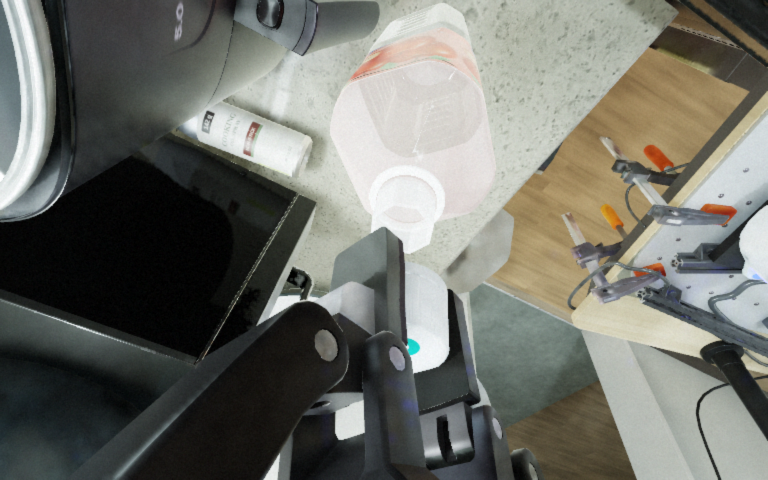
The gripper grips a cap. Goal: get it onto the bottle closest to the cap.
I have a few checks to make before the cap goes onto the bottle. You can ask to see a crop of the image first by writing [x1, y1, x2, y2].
[290, 170, 470, 350]
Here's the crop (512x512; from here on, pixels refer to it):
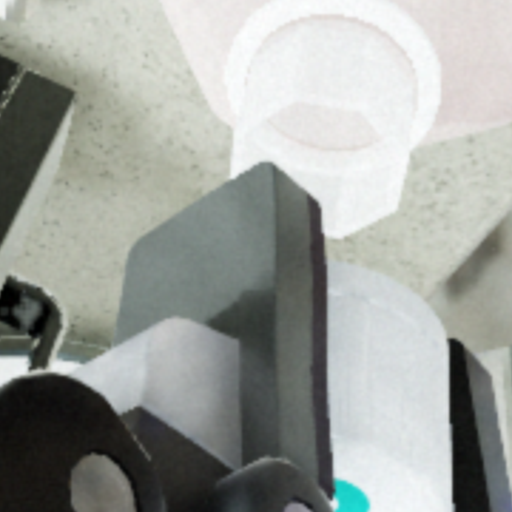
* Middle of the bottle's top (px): [316, 169]
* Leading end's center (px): [310, 347]
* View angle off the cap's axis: 53.0 deg
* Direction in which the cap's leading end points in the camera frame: [0.10, -0.70, 0.71]
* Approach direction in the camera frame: [0.13, -0.63, 0.77]
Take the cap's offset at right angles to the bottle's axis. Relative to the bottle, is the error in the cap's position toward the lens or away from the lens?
Away from the lens
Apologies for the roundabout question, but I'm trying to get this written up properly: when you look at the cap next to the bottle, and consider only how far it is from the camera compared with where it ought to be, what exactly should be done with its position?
Move it closer to the camera
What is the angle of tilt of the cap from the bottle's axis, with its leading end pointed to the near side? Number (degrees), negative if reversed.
5.2
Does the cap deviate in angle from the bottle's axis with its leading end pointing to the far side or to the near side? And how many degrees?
Near side, 5.2 deg
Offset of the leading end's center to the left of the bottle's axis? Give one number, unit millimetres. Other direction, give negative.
-2.2
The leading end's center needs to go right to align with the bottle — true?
No
